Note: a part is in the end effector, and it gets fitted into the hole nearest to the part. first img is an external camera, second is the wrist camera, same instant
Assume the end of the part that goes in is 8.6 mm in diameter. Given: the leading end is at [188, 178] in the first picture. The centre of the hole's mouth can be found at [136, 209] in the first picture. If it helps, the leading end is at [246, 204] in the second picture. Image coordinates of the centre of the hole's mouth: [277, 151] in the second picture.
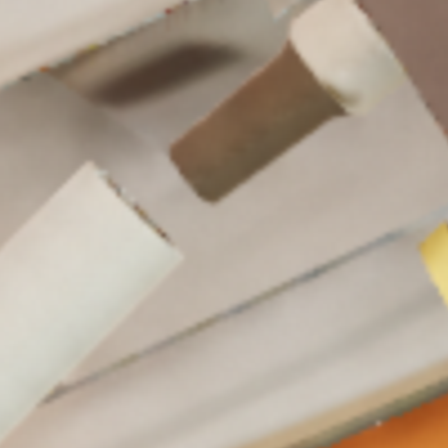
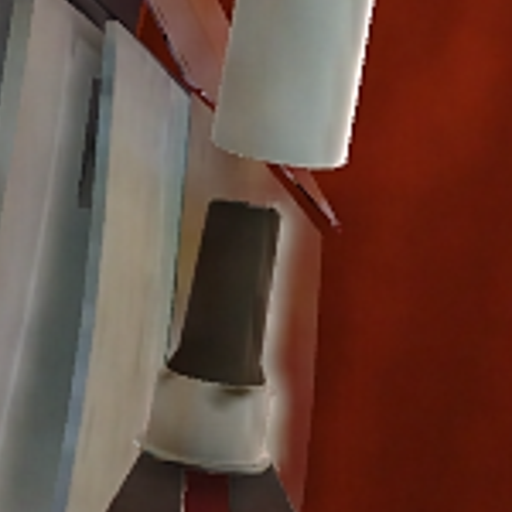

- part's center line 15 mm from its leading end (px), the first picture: [294, 94]
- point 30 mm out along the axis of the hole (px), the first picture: [327, 14]
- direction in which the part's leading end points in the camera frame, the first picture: [-0.78, 0.62, 0.12]
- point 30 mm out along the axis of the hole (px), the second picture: [234, 412]
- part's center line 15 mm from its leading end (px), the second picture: [222, 339]
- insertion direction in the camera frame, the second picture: [0.16, -0.98, -0.08]
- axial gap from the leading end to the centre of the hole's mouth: 6.4 mm
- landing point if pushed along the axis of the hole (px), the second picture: [255, 147]
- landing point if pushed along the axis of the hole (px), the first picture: [147, 219]

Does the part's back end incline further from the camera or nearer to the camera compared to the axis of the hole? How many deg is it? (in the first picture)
5° nearer

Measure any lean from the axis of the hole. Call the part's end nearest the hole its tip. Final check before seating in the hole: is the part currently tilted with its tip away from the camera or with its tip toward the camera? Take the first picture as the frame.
It is tilted with its tip 5° away from the camera.

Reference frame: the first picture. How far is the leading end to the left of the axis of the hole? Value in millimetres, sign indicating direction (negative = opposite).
-1.7

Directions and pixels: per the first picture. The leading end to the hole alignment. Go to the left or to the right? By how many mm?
1.7 mm left

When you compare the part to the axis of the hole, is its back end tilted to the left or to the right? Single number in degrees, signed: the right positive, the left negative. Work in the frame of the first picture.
+7

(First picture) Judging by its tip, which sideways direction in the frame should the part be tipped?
Right

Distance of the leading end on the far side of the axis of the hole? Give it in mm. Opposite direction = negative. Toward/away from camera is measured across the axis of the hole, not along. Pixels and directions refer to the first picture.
+1.8

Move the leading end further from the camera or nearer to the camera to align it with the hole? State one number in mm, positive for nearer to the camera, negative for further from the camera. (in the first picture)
+1.8
